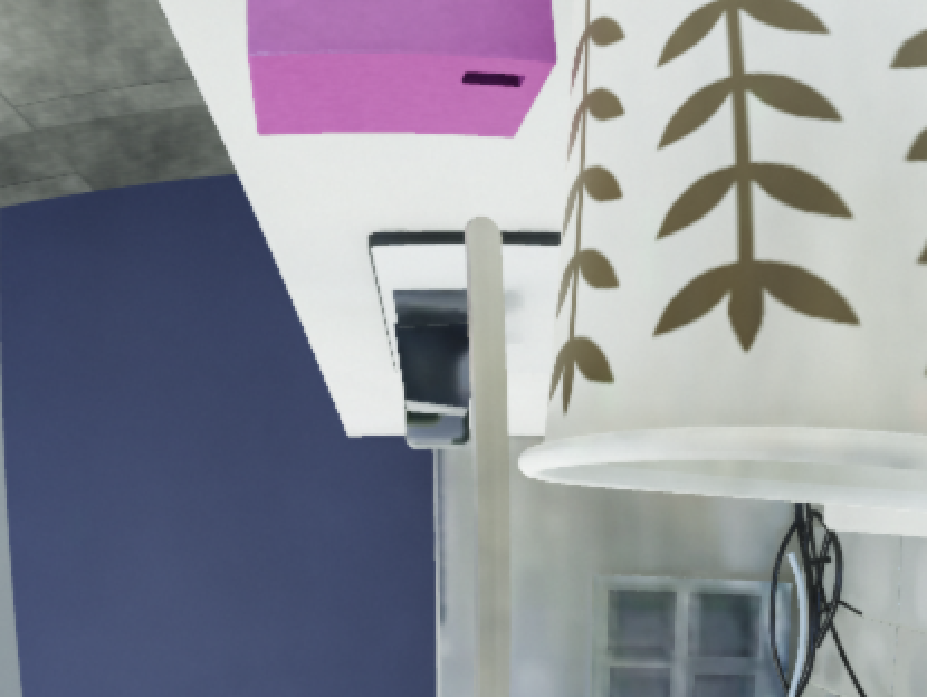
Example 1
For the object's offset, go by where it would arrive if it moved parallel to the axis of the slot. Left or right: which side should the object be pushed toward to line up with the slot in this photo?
right
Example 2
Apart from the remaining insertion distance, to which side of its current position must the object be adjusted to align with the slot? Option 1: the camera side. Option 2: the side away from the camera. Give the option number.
1
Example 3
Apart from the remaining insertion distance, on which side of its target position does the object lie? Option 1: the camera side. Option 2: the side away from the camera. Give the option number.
2
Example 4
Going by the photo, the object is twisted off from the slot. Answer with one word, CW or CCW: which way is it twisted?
CW
